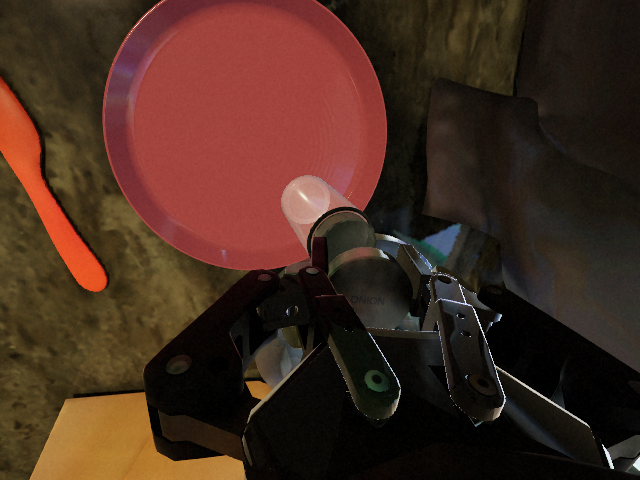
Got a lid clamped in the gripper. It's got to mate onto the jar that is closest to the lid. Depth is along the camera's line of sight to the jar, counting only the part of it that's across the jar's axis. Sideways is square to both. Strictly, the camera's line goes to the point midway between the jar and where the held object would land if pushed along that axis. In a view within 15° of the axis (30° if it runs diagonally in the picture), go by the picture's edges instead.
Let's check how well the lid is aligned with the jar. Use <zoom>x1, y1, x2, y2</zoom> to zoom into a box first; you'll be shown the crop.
<zoom>270, 150, 430, 310</zoom>
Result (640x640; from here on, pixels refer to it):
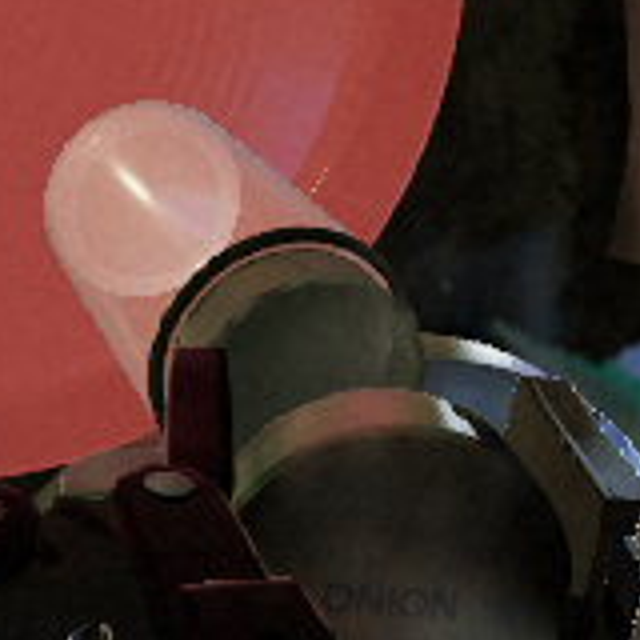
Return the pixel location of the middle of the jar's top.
(310,391)
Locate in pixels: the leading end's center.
(371,549)
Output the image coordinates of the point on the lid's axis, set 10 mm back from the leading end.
(385,588)
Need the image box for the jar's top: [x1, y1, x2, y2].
[188, 272, 425, 501]
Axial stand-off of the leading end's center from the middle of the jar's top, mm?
29.6 mm
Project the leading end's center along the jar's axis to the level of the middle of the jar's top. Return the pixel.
(284,438)
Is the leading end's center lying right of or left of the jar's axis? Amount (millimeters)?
7.2 mm left
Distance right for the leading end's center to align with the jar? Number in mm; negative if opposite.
+7.2
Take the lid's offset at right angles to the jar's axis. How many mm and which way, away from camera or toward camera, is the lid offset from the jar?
3.5 mm away from the camera.
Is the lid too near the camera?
No
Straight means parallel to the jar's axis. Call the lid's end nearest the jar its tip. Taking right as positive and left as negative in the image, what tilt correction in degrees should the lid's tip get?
-8.4°
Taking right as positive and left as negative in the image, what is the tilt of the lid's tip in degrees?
8.4°
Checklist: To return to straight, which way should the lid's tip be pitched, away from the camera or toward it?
The tip should be pitched 16.3° toward the camera.
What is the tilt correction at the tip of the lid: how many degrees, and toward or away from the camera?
16.3° toward the camera
